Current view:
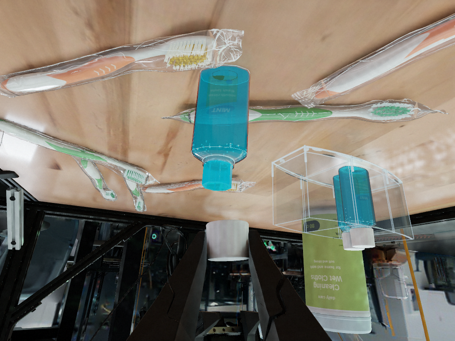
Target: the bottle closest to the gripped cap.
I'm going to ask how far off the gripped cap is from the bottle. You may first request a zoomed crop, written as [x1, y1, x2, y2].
[150, 170, 270, 290]
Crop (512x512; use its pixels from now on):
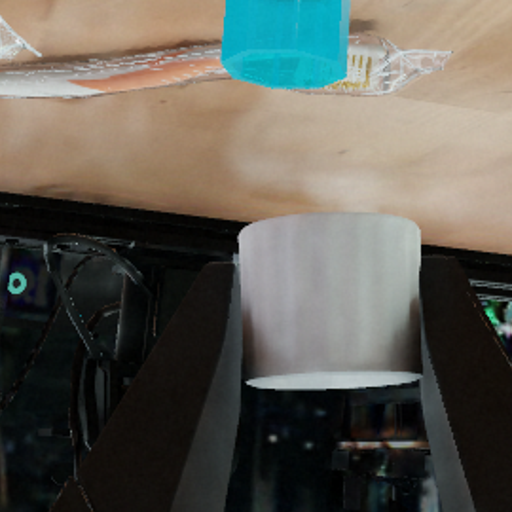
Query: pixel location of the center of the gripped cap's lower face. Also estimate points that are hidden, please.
[329, 231]
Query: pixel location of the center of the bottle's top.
[283, 70]
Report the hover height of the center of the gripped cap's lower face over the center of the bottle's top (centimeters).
2.37
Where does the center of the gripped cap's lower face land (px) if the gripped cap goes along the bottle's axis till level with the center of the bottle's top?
[338, 55]
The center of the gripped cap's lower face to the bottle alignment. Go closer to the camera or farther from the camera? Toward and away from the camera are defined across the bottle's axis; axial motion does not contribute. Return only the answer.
Farther
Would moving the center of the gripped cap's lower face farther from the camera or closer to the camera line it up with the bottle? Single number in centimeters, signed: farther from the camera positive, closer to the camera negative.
0.75
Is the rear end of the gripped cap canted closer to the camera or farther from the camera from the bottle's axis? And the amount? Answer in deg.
1 degree closer
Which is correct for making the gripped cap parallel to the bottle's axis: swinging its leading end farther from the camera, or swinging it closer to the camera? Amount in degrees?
1 degree closer
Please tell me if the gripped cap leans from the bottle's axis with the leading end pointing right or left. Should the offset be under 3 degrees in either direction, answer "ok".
Left
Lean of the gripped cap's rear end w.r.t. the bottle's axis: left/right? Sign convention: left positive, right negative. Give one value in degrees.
-5
